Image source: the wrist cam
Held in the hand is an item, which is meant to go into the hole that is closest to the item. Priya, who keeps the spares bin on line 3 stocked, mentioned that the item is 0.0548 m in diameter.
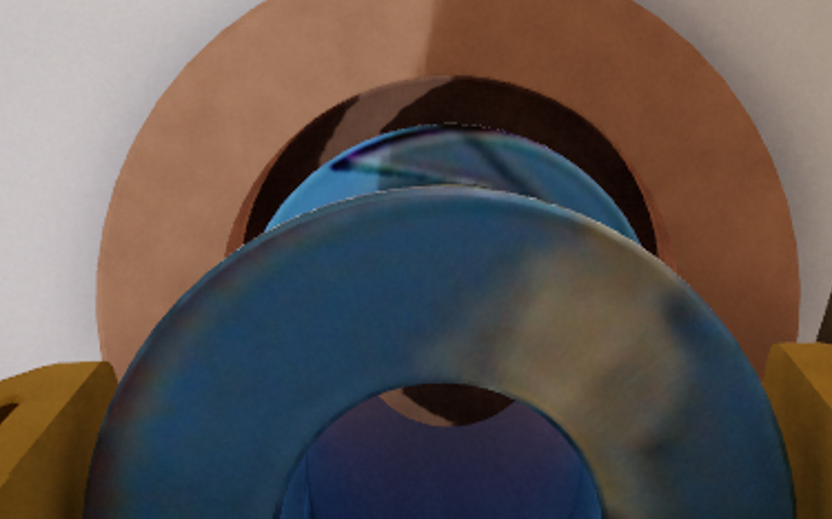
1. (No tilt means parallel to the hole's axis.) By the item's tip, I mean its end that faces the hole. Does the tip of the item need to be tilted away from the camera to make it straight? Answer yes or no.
no
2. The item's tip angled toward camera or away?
away
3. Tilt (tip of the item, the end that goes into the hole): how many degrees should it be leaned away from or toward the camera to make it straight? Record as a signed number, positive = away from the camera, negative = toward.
-2°
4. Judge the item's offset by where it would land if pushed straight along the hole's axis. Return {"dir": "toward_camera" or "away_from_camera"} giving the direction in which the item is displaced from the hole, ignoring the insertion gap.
{"dir": "away_from_camera"}
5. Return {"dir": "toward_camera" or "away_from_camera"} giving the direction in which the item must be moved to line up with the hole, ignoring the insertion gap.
{"dir": "toward_camera"}
